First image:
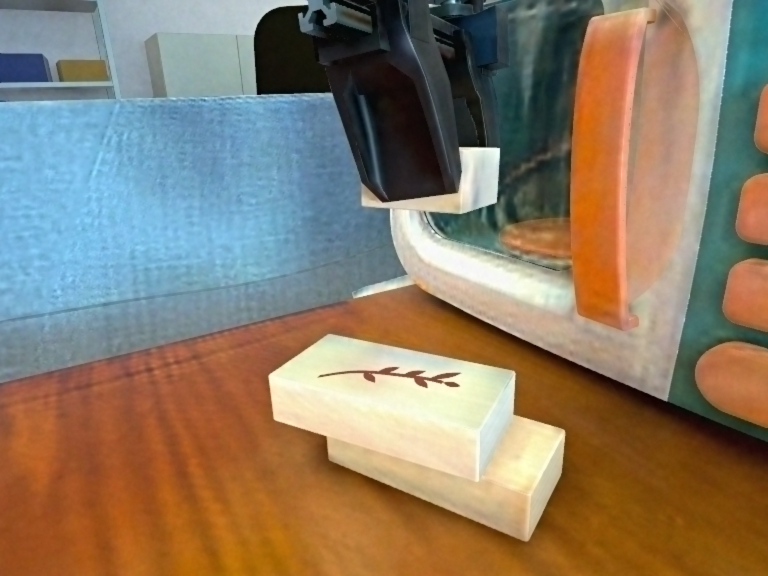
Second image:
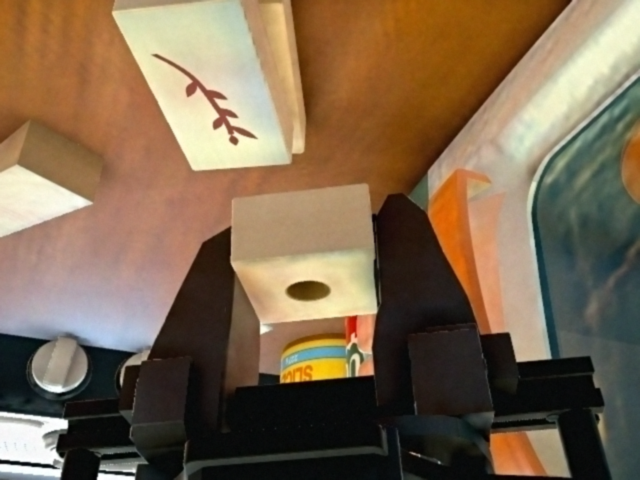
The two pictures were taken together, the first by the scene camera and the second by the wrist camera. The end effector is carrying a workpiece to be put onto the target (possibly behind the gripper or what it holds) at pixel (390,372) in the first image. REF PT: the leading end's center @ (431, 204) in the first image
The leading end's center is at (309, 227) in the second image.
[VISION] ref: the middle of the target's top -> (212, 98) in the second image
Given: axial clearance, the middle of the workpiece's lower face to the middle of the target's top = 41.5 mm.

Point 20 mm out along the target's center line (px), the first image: (388, 304)
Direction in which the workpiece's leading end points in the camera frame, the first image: [0.00, 0.96, 0.28]
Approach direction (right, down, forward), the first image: [0.04, 0.94, 0.33]
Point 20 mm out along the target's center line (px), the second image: (204, 159)
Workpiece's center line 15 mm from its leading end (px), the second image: (311, 286)
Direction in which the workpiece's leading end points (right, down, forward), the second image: [-0.04, -0.85, 0.52]
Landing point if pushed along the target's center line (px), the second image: (315, 91)
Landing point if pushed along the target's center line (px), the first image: (431, 335)
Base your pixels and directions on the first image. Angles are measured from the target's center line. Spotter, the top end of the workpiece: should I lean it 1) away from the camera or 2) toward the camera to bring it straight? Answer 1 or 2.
2
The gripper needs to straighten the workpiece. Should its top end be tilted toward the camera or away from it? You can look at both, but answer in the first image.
toward
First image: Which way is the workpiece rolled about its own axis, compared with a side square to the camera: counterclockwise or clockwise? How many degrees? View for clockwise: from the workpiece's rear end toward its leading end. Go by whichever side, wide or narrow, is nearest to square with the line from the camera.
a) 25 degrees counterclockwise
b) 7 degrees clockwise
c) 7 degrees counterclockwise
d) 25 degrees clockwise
d
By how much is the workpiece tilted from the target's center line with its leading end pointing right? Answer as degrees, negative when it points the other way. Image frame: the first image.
-2
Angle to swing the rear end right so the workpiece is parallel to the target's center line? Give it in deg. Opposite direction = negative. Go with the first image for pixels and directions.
-2
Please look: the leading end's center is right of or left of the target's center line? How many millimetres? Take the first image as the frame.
Right, 12 mm
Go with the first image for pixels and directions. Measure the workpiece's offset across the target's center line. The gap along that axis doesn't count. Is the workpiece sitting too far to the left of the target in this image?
No
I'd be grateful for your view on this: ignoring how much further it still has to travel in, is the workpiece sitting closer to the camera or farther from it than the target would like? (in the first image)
farther
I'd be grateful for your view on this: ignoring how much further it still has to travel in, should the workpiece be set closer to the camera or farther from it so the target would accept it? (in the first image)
closer
